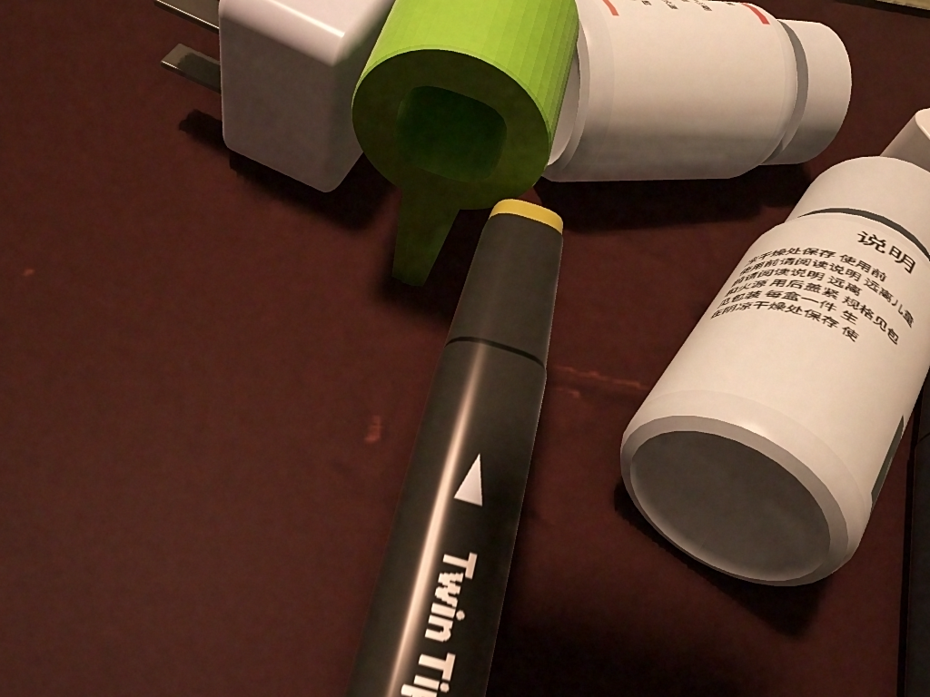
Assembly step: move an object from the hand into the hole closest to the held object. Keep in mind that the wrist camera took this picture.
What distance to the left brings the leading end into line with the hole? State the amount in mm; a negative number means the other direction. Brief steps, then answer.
Leading end at (525, 222), hole at (449, 136)
Gap along the axis ≈ 2.9 mm
Pushed straight in, it lands at (528, 209)
Its miss has a component of 96.5 px to the right
Scale that way ≈ 6.81 px/mm
Offset = 96.5 / 6.81 = 14.2 mm
Final answer: 14.2

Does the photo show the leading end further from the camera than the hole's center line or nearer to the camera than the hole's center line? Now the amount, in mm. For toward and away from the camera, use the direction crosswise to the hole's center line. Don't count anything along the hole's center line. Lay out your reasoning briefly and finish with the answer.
Leading end at (525, 222), hole at (449, 136)
Gap along the axis ≈ 2.9 mm
Pushed straight in, it lands at (528, 209)
Its miss has a component of 46.6 px further from the camera
Scale that way ≈ 4.98 px/mm
Offset = 46.6 / 4.98 = 9.4 mm
Final answer: further, 9.4 mm

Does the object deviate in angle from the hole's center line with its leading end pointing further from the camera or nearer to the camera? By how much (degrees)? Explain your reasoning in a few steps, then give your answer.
Leading end at (525, 222)
50 mm back along its center line: (449, 543)
If it were straight, that would be at (449, 528)
The difference has a component of 17.2 px further from the camera
At about 3.26 px/mm, that's 17.2 / 3.26 = 5.3 mm
Its back end leans asin(5.3 / 50) = 6° that way, so its leading end points nearer to the camera
Final answer: nearer, 6°

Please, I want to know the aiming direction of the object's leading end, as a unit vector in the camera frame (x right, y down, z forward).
[0.22, -0.85, 0.47]

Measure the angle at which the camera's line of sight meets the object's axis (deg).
53°

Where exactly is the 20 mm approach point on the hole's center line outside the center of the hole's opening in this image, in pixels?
(414, 238)

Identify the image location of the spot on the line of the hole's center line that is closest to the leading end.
(444, 150)
